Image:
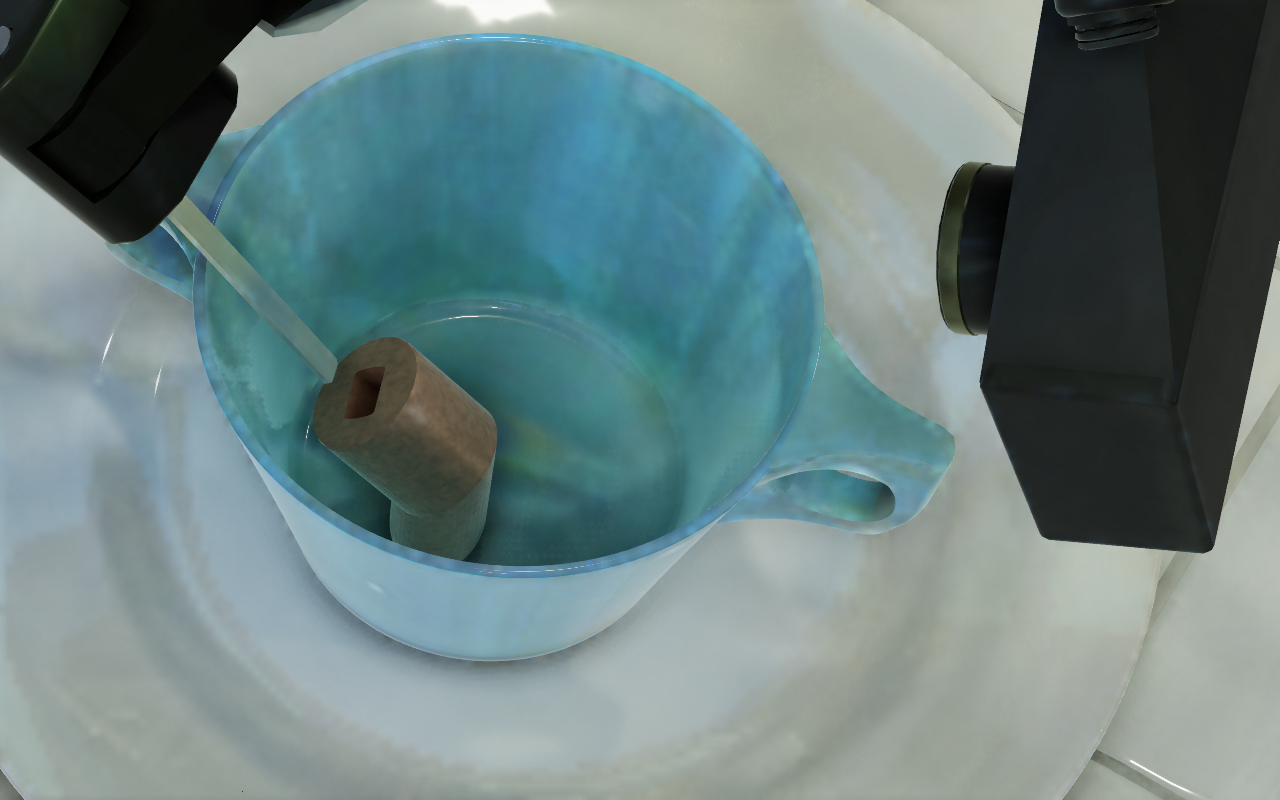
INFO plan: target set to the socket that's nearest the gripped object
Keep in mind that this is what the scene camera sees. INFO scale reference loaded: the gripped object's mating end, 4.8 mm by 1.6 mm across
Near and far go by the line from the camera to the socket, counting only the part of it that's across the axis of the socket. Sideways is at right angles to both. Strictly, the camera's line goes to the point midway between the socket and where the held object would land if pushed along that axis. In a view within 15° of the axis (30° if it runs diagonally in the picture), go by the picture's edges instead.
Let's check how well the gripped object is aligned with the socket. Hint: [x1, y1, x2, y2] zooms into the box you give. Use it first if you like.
[200, 280, 420, 500]
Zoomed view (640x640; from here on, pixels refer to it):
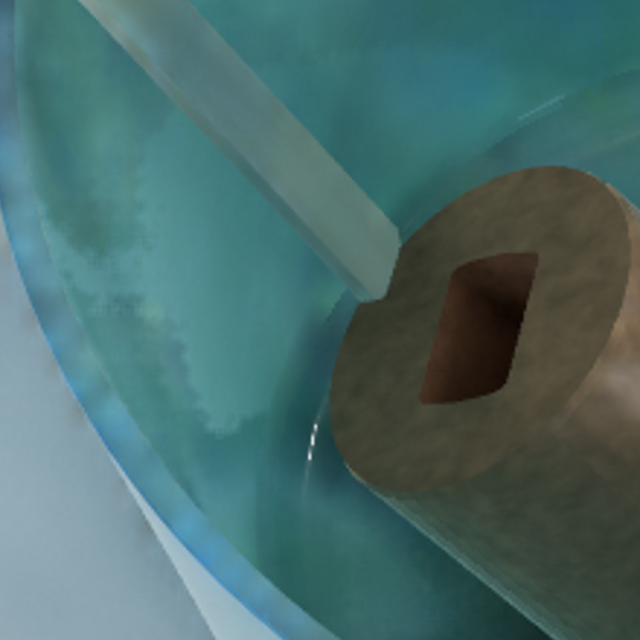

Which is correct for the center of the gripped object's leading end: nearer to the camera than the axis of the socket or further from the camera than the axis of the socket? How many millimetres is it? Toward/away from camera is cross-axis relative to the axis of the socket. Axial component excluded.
1.7 mm further

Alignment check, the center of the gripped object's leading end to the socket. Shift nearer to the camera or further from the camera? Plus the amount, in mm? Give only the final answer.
1.7 mm nearer

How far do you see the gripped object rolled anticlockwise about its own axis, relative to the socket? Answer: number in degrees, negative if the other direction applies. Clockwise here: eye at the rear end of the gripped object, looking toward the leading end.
-3

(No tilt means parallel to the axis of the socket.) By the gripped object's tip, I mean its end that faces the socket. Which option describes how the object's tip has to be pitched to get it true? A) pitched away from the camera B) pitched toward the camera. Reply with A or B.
B

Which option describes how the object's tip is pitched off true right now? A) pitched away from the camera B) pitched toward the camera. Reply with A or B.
A

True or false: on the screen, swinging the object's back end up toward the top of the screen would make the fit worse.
True

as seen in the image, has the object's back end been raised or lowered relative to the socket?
it's been raised.
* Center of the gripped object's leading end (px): (384,270)
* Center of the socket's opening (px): (478,327)
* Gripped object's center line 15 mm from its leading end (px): (243,122)
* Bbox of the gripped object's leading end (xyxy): [365, 233, 403, 307]
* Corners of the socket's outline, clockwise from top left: (454,265), (542,244), (504,391), (415,411)
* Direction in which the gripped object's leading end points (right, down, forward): [0.44, 0.52, 0.73]
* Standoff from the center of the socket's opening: 6.1 mm
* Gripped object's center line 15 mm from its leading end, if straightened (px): (209,124)
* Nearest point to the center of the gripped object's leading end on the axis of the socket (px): (409,269)
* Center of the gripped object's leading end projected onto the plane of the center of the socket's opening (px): (453,328)
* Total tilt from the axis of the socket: 9 degrees
